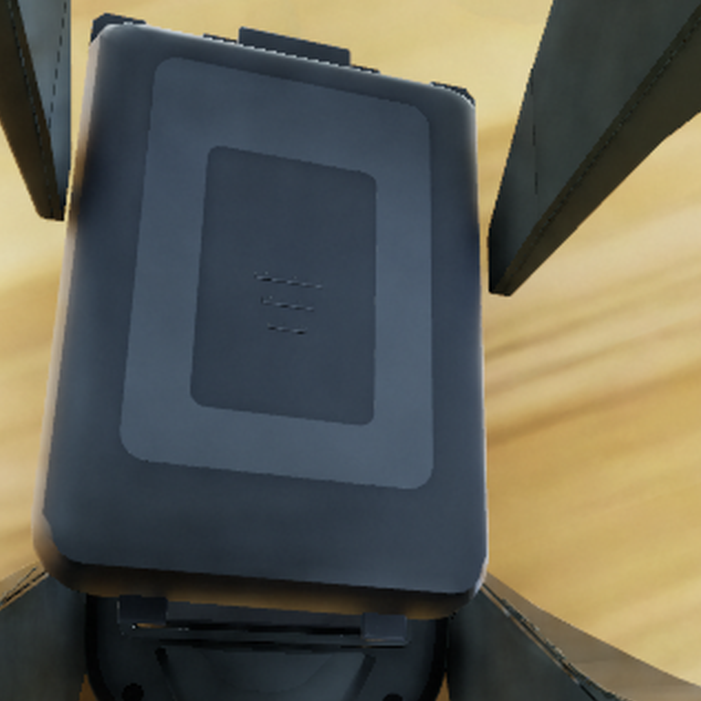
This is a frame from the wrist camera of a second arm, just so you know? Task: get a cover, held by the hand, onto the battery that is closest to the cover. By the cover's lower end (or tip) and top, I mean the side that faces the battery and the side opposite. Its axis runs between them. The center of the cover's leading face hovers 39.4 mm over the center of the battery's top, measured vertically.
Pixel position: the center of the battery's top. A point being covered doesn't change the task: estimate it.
[275, 444]

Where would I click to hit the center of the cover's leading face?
[279, 322]

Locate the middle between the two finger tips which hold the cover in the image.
[288, 182]

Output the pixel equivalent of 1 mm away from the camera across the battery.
4.7

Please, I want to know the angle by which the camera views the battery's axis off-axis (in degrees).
26°

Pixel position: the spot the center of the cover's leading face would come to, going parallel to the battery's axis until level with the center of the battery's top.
[278, 445]

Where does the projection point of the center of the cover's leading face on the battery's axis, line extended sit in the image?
[276, 321]

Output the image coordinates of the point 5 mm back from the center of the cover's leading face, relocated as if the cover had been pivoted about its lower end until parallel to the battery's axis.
[279, 300]

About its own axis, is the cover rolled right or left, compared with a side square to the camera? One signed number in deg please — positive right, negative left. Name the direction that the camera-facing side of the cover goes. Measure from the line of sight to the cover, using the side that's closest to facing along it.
10

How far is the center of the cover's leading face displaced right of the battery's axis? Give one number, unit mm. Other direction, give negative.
0

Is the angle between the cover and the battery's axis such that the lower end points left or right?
left

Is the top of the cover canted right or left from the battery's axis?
right

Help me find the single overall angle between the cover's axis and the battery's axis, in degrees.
8°
